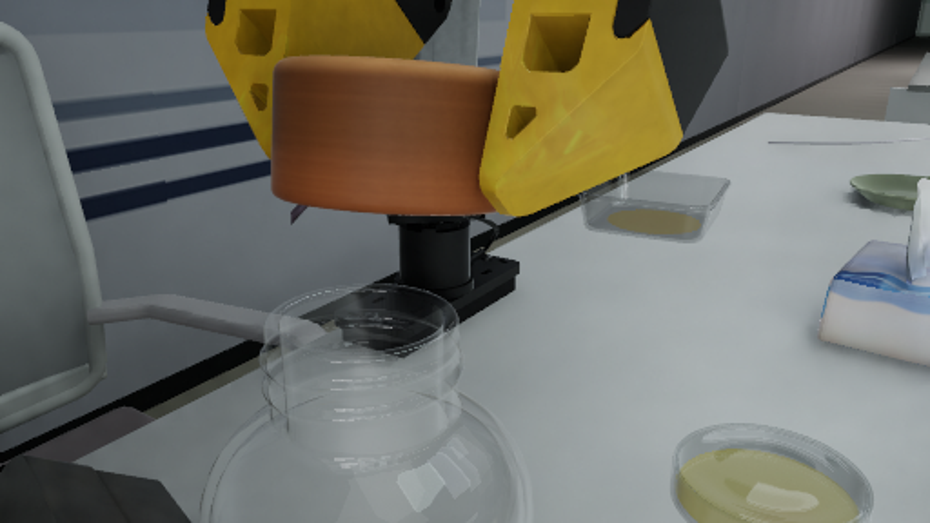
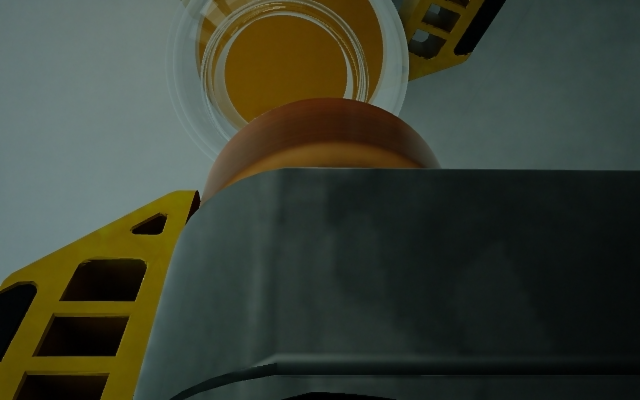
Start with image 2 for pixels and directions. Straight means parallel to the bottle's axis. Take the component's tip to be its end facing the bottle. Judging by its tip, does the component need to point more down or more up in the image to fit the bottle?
down

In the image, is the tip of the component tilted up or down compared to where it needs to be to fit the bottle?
up

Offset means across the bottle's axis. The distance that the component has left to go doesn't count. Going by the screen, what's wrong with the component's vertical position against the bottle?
It's low

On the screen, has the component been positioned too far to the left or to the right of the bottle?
It has been positioned too far to the right.

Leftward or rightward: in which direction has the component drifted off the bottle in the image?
Rightward
